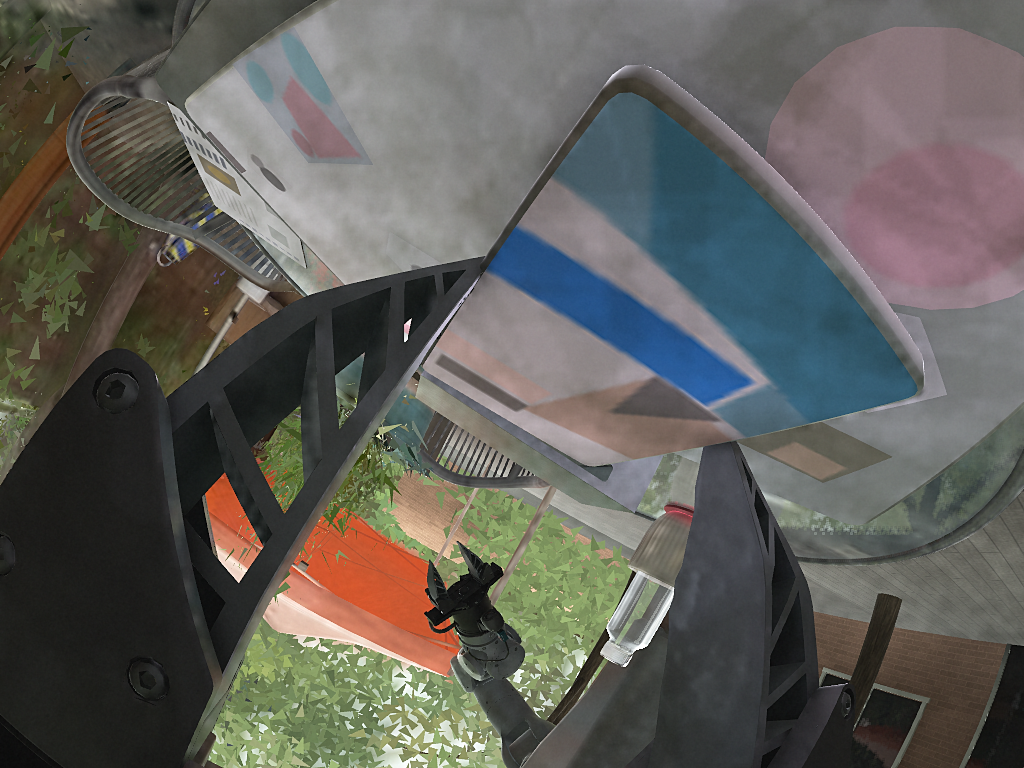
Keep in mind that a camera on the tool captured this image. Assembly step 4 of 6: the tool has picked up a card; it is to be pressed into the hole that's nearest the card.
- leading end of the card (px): (511, 412)
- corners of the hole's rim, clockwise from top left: (469, 370), (614, 466), (605, 483), (458, 387)
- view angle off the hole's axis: 18 degrees
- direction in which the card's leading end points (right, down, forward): [-0.36, 0.24, 0.90]
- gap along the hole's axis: 18.9 mm
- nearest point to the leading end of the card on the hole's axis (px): (557, 424)
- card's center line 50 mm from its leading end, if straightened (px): (569, 385)
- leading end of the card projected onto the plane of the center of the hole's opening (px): (498, 418)
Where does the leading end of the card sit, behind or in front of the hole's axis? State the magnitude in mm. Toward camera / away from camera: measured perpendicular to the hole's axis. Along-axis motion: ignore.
in front, 13.2 mm
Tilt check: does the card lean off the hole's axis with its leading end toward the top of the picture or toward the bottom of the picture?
down
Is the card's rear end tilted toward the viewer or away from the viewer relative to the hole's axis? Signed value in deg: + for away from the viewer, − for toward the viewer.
8
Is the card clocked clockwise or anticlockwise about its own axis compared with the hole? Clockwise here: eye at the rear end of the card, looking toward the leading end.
anticlockwise
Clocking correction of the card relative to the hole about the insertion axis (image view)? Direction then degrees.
CW 4 deg
